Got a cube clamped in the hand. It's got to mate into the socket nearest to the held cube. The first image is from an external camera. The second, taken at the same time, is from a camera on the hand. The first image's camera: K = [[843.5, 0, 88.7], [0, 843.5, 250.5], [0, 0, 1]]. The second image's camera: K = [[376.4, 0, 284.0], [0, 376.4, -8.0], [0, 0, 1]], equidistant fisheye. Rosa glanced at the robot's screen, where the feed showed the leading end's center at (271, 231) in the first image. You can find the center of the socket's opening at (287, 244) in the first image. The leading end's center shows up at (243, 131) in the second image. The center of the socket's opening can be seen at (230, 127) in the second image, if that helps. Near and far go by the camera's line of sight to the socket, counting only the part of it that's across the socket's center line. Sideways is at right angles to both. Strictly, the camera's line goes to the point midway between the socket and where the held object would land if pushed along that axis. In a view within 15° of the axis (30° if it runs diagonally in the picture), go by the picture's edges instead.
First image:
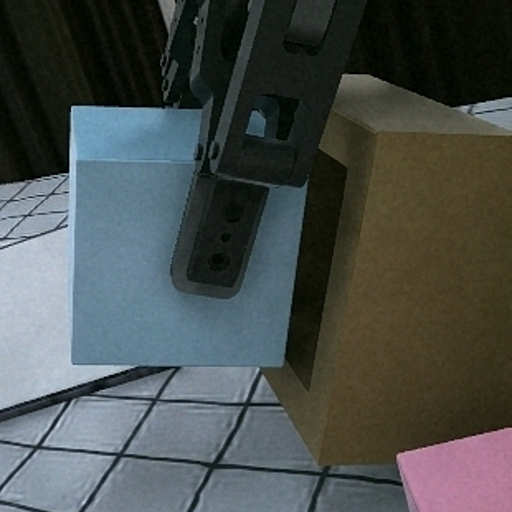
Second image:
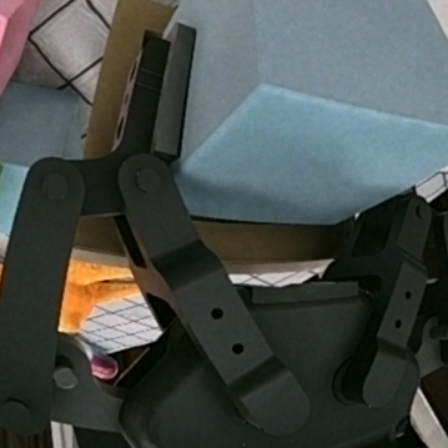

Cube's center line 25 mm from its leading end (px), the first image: (201, 230)
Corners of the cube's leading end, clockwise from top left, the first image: (259, 108), (314, 163), (285, 369), (240, 280)
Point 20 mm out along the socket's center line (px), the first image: (232, 242)
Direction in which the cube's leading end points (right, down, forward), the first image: [1.00, 0.01, 0.05]
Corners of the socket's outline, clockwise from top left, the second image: (144, 28), (301, 68), (328, 224), (121, 211)
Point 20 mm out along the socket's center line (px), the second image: (251, 103)
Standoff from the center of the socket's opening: 5 mm
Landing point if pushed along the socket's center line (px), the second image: (237, 137)
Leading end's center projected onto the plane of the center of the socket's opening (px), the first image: (286, 231)
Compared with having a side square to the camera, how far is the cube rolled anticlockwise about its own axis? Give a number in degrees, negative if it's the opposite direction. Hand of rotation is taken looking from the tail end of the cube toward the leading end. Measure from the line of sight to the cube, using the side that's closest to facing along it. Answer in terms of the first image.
-21.2
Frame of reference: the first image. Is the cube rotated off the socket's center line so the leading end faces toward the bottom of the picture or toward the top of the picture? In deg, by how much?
0.5 degrees up
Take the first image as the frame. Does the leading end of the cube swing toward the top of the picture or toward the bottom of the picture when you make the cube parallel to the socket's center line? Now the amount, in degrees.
0.5 degrees down
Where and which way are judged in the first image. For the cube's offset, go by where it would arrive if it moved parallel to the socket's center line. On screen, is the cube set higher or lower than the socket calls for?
higher
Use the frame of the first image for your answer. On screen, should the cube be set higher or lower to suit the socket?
lower
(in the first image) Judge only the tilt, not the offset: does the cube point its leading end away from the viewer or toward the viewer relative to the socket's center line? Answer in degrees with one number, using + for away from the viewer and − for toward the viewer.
-3.8
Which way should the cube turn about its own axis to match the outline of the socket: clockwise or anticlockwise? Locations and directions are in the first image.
Anticlockwise
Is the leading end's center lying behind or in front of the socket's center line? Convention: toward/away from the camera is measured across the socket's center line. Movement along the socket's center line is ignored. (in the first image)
Behind
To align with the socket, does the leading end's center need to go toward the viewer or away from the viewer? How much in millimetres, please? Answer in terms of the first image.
1 mm toward
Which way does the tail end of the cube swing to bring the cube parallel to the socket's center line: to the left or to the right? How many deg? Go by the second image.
1.6 degrees left
